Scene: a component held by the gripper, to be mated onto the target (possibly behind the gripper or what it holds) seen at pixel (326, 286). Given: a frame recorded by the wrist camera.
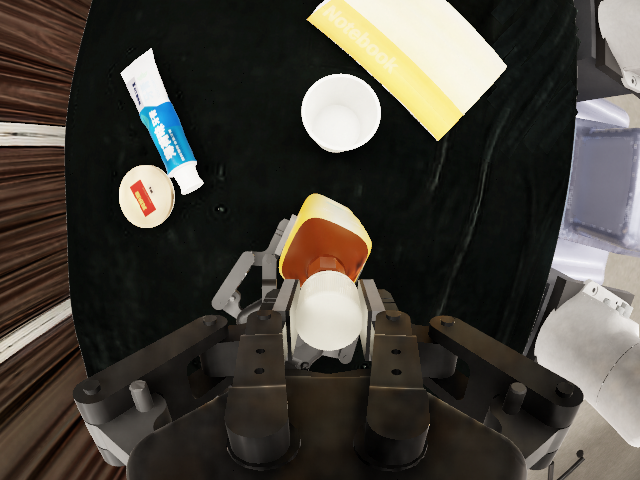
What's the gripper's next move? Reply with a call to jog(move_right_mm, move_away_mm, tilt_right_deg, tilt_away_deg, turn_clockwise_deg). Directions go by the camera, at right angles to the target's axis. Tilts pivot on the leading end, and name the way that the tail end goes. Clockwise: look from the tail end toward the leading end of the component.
jog(-0.8, 3.1, 1, -1, 0)
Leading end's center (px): x=328, y=298
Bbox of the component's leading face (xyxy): [299, 270, 358, 324]
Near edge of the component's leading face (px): x=327, y=270
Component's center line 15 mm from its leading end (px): x=328, y=312
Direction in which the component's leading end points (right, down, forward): [0.02, -0.24, 0.97]
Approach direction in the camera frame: [0.00, -0.22, 0.97]
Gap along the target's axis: 25 mm
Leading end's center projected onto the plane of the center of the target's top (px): x=327, y=280
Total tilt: 2°
